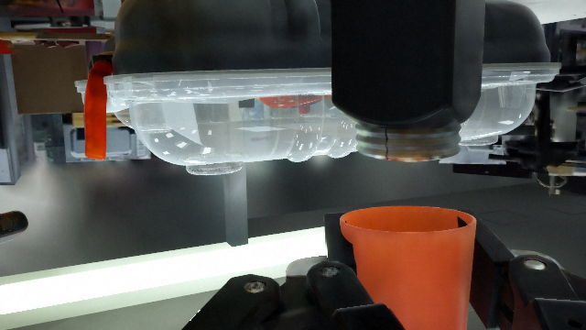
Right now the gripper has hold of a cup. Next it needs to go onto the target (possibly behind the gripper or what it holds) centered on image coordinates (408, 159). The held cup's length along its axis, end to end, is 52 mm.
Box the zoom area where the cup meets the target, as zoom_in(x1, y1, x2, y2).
zoom_in(280, 90, 520, 330)
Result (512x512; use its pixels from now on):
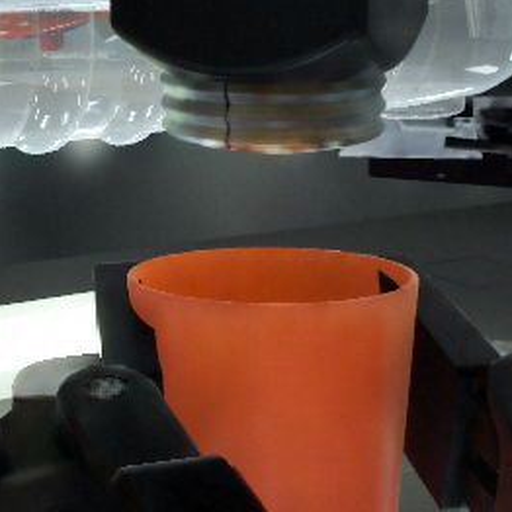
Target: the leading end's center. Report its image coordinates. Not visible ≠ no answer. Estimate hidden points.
(268, 269)
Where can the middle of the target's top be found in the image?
(272, 149)
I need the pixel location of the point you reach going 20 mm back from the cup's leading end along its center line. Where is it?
(272, 405)
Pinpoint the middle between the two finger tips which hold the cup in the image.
(245, 311)
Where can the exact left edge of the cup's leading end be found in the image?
(126, 270)
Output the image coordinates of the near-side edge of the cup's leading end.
(267, 301)
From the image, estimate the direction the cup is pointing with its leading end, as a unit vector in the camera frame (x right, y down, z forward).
[-0.05, -1.00, -0.08]
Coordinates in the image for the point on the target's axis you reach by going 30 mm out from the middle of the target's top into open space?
(269, 350)
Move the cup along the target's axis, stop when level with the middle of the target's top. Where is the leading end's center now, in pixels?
(270, 151)
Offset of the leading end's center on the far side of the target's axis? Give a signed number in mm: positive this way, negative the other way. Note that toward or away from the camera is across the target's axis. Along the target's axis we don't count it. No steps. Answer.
-2
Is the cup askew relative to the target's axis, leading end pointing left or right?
left
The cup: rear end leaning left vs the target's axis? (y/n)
no
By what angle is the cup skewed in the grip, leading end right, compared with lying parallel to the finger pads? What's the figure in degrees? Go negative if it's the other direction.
-1
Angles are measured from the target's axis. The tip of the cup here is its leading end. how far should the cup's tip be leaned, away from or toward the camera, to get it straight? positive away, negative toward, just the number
-4°
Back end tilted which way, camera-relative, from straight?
Toward the camera.
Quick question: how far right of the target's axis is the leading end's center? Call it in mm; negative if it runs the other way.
0
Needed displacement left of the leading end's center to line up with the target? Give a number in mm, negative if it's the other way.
0
